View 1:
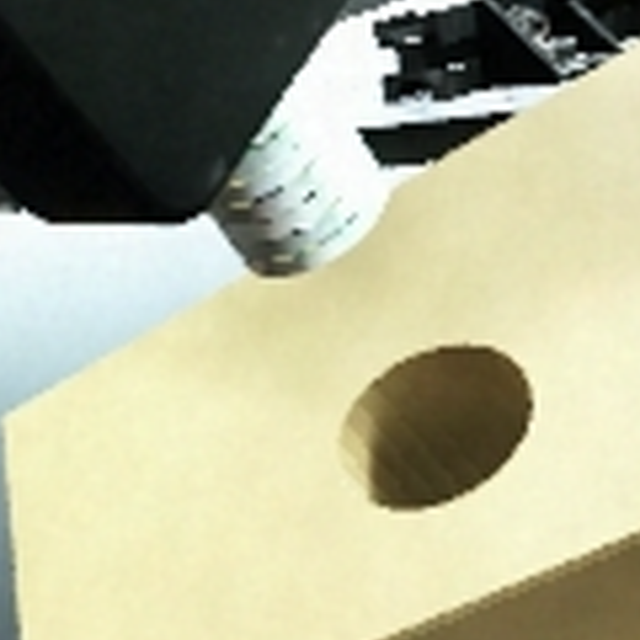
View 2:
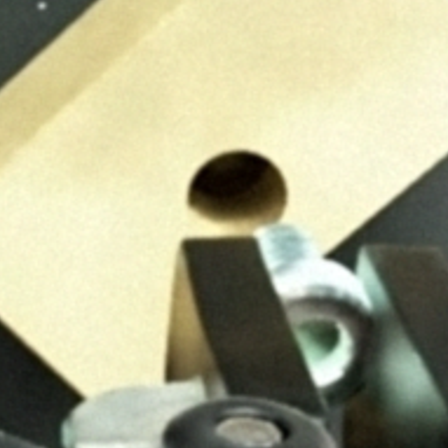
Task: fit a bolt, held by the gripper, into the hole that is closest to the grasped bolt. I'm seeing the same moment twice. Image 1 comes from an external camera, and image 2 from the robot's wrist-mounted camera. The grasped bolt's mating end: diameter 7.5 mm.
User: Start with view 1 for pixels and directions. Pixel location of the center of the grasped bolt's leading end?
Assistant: (311, 218)
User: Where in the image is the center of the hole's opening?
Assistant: (430, 425)
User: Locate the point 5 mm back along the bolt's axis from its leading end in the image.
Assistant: (261, 145)
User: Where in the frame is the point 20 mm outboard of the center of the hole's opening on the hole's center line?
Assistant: (249, 203)
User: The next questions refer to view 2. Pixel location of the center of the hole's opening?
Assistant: (237, 197)
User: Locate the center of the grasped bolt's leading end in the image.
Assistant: (280, 258)
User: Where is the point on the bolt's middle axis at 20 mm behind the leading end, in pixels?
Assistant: (308, 334)
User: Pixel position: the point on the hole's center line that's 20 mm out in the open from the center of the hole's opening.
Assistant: (261, 272)
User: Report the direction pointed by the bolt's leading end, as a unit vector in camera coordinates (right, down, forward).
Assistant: [0.00, -0.32, 0.95]
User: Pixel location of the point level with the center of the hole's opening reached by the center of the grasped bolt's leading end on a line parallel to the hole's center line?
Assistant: (257, 191)
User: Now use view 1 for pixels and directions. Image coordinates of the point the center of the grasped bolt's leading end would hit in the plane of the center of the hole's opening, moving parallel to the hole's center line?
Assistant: (469, 420)
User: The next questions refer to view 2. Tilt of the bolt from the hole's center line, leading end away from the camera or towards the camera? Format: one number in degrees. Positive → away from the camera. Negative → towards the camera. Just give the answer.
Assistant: +4
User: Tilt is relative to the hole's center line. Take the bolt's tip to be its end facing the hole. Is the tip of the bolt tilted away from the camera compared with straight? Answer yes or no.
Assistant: yes
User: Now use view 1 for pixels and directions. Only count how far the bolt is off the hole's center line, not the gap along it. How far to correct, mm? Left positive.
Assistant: 2 mm
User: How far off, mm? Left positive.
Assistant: -2 mm
